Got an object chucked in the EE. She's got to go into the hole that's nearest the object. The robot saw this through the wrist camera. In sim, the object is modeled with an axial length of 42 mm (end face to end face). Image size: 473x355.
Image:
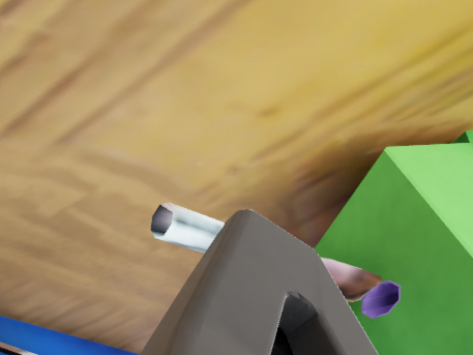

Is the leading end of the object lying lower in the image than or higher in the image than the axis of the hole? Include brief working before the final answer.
Leading end at (370,291), hole at (380,299)
Gap along the axis ≈ 2.6 mm
Pushed straight in, it lands at (381,289)
Its miss has a component of 9.9 px up in the image
Scale that way ≈ 6.21 px/mm
Offset = 9.9 / 6.21 = 1.6 mm
So: Higher
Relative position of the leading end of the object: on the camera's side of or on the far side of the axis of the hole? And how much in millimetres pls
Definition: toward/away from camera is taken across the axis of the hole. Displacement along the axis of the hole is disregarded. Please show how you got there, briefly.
Leading end at (370,291), hole at (380,299)
Gap along the axis ≈ 2.6 mm
Pushed straight in, it lands at (381,289)
Its miss has a component of 3.1 px towards the camera
Scale that way ≈ 4.55 px/mm
Offset = 3.1 / 4.55 = 0.7 mm
So: Camera's side, 0.7 mm
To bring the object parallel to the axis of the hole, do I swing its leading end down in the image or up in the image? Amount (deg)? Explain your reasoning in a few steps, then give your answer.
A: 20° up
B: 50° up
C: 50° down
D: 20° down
Leading end at (370,291)
30 mm back along its center line: (231,244)
If it were straight, that would be at (219,325)
The difference has a component of 75.6 px up in the image
At about 7.39 px/mm, that's 75.6 / 7.39 = 10.2 mm
Its rear end leans asin(10.2 / 30) = 20° that way, so its leading end points down in the image
So: A
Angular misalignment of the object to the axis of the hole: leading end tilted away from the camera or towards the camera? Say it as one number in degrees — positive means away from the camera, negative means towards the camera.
8
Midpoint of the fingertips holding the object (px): (267,248)
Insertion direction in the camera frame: [0.79, -0.09, 0.60]
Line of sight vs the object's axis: 40°
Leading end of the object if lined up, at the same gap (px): (369,302)
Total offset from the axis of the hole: 1.7 mm
